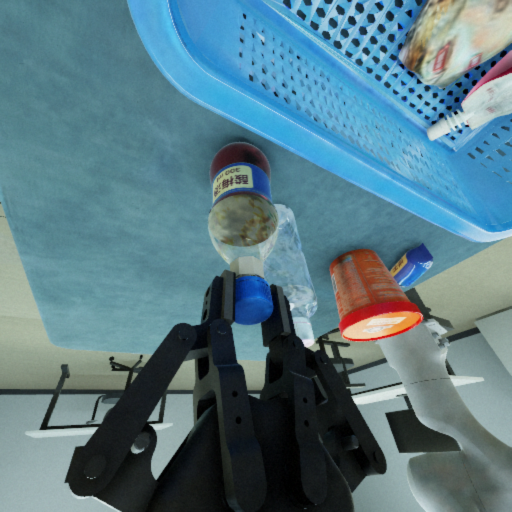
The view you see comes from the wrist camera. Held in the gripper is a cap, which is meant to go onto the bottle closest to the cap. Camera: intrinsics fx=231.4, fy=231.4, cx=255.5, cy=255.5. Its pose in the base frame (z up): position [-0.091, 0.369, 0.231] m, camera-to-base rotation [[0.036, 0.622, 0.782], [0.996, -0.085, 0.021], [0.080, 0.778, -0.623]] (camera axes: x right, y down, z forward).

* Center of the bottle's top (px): [247, 283]
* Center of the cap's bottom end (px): [248, 291]
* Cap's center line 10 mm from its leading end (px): [249, 302]
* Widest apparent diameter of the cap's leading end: 44 px
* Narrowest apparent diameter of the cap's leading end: 29 px
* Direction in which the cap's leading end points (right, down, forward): [-0.11, -0.64, 0.76]
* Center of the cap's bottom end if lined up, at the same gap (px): [248, 289]
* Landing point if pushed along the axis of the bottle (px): [247, 284]
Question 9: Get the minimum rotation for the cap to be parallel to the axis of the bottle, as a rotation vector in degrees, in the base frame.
[3, 11, 0]
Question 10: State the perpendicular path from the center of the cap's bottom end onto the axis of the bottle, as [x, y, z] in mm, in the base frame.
[-2.1, 0.1, 0.0]
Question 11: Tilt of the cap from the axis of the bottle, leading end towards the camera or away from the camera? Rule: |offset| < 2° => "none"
Away
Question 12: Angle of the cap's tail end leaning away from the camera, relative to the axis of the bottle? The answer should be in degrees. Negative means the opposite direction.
-11
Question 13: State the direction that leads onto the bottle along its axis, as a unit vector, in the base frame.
[0.00, 0.00, -1.00]
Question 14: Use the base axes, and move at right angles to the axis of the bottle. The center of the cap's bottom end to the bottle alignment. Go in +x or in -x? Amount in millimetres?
2.1 mm -x
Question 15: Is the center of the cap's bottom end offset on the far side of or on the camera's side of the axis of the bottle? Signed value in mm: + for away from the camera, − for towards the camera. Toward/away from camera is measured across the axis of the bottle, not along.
+2.1
